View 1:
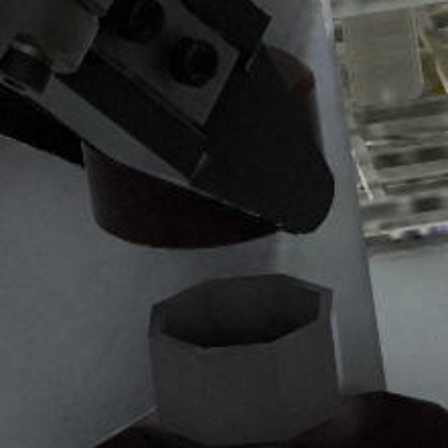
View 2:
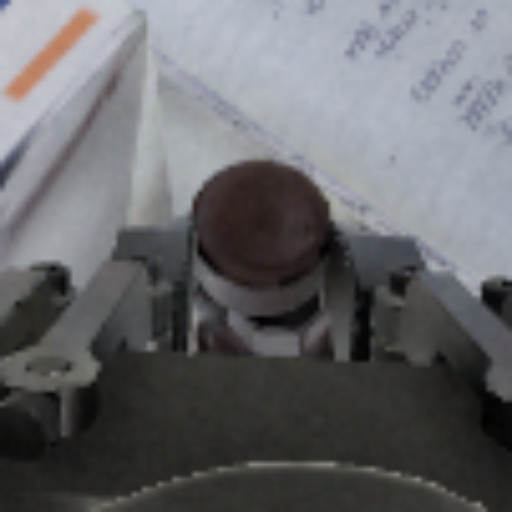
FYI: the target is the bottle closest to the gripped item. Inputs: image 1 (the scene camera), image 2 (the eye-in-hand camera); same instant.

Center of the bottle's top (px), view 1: (241, 313)
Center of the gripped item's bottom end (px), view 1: (211, 203)
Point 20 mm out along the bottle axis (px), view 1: (221, 152)
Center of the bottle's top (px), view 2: (281, 286)
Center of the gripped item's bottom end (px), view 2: (260, 252)
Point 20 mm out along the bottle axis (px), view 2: (286, 244)
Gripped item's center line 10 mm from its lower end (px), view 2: (262, 230)
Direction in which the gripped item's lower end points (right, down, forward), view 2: [-0.02, 0.57, 0.82]
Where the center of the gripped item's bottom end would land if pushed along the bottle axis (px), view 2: (258, 277)
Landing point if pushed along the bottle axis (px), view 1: (223, 298)

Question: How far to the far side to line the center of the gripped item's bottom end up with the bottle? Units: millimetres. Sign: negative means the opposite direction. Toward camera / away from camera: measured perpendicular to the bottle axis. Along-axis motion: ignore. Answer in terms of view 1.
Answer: -4.8

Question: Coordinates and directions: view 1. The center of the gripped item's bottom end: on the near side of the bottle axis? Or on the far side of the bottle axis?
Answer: Far side

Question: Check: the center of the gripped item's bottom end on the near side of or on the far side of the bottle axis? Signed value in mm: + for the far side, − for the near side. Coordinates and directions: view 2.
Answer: 1.5

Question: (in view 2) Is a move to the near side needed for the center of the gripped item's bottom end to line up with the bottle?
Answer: Yes
